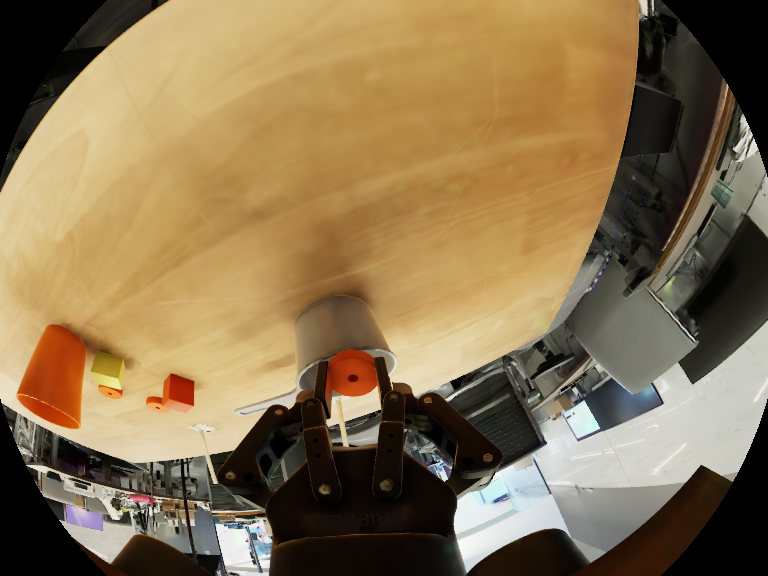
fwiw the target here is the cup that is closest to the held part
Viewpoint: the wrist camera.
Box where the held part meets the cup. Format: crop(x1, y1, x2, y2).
crop(180, 230, 430, 480)
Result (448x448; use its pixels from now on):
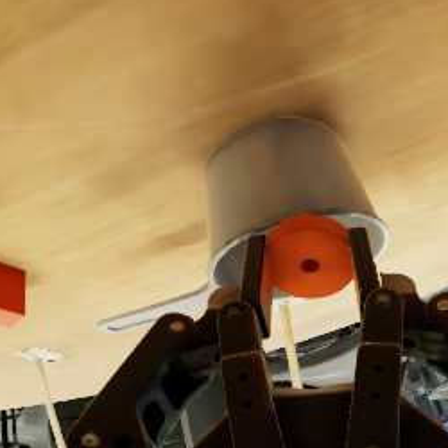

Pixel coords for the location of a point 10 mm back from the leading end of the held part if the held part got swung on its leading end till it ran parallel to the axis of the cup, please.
(316, 272)

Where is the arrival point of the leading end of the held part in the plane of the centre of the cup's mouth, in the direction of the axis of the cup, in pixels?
(304, 231)

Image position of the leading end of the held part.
(310, 250)

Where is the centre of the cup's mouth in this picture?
(301, 263)

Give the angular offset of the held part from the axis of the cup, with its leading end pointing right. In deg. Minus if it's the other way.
10

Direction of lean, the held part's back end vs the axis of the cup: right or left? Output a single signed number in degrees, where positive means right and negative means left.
-10

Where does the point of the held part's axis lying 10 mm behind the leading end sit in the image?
(310, 266)

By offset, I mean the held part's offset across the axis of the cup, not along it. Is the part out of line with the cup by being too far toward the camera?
Yes

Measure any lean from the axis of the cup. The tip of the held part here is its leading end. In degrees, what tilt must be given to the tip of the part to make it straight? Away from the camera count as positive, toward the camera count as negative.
-26°

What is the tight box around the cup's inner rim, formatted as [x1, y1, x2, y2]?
[214, 216, 384, 299]
